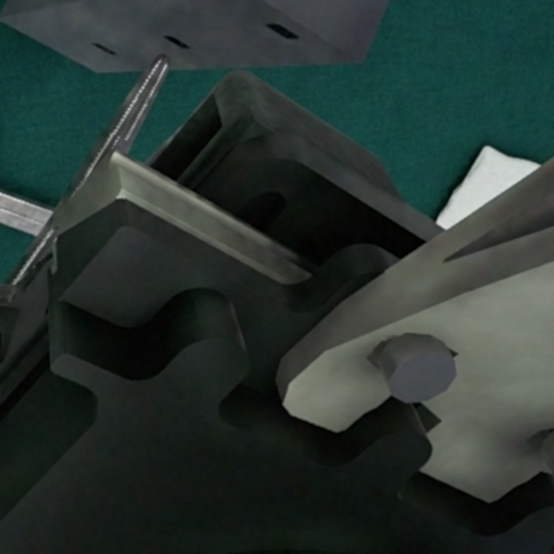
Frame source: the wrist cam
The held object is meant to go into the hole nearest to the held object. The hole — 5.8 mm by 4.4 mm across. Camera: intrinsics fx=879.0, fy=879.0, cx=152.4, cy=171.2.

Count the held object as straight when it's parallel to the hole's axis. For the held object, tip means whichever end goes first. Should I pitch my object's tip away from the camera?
Yes.
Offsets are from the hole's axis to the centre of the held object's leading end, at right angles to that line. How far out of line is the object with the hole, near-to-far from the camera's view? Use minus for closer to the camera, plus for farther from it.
-2.0 mm
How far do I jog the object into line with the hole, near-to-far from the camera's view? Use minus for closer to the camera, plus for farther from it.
+2.0 mm
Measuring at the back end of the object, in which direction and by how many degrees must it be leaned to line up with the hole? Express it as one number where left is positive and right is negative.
-7.0°
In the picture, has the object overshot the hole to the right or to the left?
It has overshot to the left.
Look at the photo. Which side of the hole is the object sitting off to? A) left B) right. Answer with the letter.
A
